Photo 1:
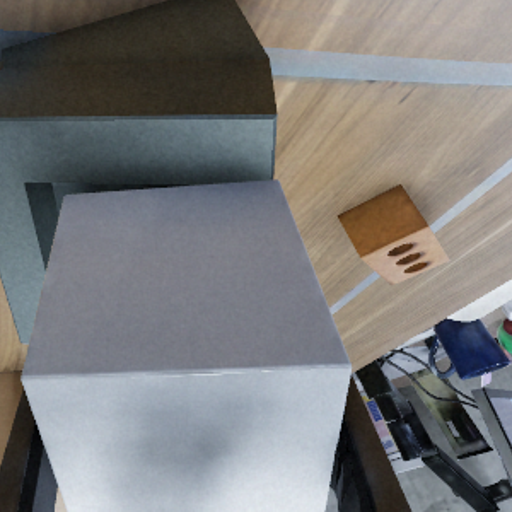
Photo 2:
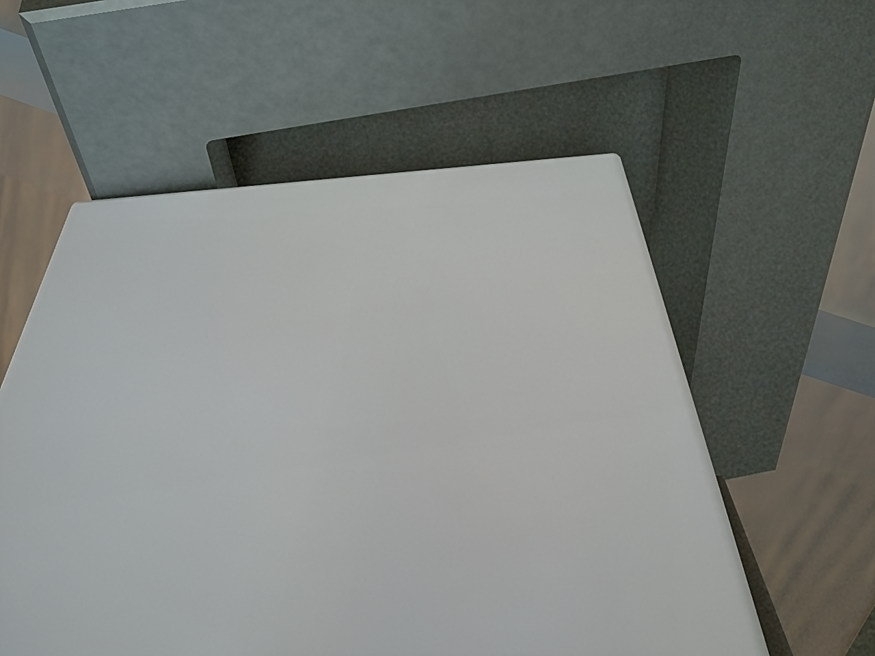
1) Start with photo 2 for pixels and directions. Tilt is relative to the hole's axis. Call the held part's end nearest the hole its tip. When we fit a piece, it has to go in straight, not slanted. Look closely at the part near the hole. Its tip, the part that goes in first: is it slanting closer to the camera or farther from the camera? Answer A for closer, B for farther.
B

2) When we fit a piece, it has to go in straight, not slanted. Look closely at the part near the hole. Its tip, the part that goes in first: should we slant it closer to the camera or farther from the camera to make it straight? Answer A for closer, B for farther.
A

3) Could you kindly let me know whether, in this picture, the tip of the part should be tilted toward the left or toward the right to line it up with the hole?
The tip should be tilted toward the left.

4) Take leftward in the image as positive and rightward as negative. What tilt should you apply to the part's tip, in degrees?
8°

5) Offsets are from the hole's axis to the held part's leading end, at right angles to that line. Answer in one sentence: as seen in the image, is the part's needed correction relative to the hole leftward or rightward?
Its needed correction is rightward.

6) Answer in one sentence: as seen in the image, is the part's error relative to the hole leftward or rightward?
Its error is leftward.

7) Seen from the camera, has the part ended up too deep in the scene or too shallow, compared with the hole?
Too deep
